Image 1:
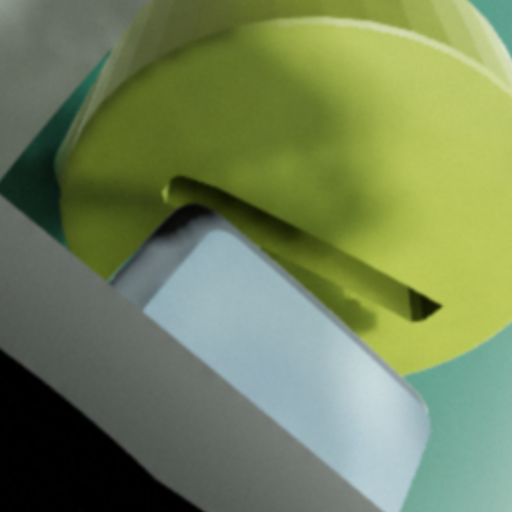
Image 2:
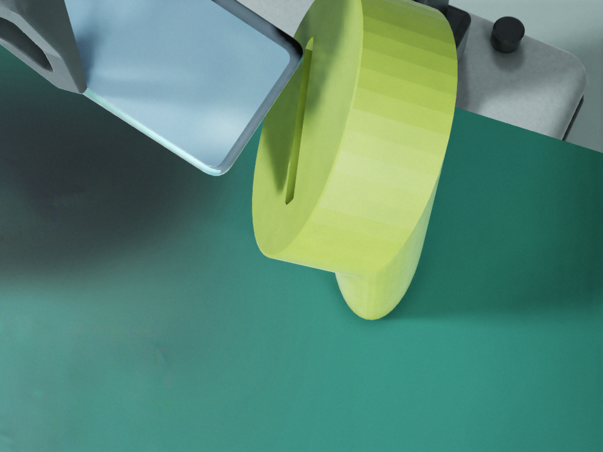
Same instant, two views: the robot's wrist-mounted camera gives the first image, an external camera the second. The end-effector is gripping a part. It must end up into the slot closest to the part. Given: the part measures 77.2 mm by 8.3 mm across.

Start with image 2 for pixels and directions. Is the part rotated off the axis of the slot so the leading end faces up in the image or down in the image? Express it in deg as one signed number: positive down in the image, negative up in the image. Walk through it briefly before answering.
Leading end at x=266, y=113
50 mm back along its center line: x=168, y=49
If it were straight, that would be at x=154, y=81
The difference has a component of 35.8 px up in the image
At about 2.39 px/mm, that's 35.8 / 2.39 = 15.0 mm
Its back end leans asin(15.0 / 50) = 17° that way, so its leading end points down in the image
=> +17
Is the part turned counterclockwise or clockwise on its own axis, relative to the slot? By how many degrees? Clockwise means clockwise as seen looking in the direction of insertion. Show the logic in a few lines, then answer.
Across its leading end, its midline runs from x=226, y=174 to x=304, y=56
Matched to the slot, that would run from x=225, y=175 to x=305, y=55
So it's rolled about 1° counterclockwise
=> Counterclockwise, 1°
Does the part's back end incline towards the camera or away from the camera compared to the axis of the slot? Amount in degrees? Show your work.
If it were straight, the part would be seen about 76° from end-on
It's seen about 92° from end-on
Its back end leans 92 - 76 = 16° away from the camera, so its leading end points towards the camera
=> Away, 16°
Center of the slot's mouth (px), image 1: x=314, y=255
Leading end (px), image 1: x=316, y=307
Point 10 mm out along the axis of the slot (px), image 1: x=314, y=287
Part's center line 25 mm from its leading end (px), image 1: x=270, y=385
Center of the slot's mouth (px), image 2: x=299, y=118
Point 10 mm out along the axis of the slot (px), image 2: x=278, y=112
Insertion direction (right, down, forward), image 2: [0.92, 0.22, 0.31]
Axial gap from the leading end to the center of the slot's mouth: 14.8 mm
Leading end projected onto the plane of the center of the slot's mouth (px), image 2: x=298, y=122
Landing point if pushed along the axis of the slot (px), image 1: x=315, y=259
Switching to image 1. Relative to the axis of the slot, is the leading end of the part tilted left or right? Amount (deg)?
Right, 22°
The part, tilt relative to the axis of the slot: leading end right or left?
Right
